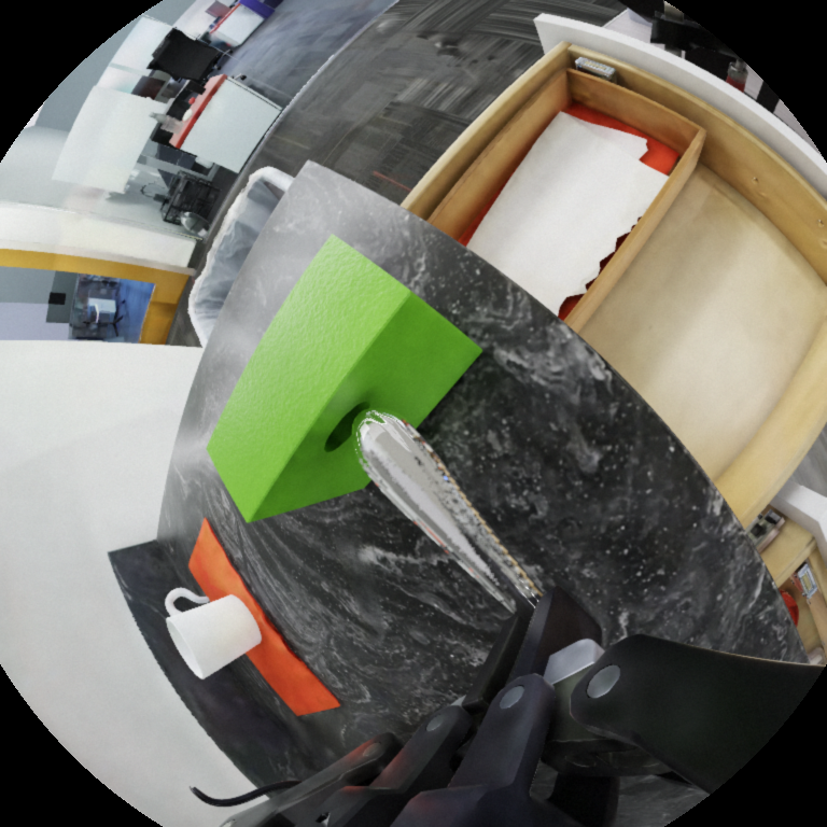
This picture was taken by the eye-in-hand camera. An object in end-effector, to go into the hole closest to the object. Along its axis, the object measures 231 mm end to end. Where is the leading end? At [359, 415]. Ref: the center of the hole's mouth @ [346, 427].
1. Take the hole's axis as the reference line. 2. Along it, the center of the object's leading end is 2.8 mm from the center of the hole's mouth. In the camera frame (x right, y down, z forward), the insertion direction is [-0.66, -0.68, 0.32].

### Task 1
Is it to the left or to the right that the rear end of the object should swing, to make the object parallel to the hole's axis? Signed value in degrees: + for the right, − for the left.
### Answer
0.3

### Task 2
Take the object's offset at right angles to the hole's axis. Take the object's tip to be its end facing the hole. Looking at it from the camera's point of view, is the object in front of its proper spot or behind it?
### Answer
front
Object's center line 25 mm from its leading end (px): [409, 472]
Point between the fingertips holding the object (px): [554, 624]
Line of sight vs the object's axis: 64.2°
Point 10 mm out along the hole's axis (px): [364, 448]
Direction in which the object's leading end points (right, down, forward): [-0.66, -0.68, 0.34]
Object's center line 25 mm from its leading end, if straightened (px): [410, 472]
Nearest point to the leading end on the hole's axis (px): [351, 433]
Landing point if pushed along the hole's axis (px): [353, 409]
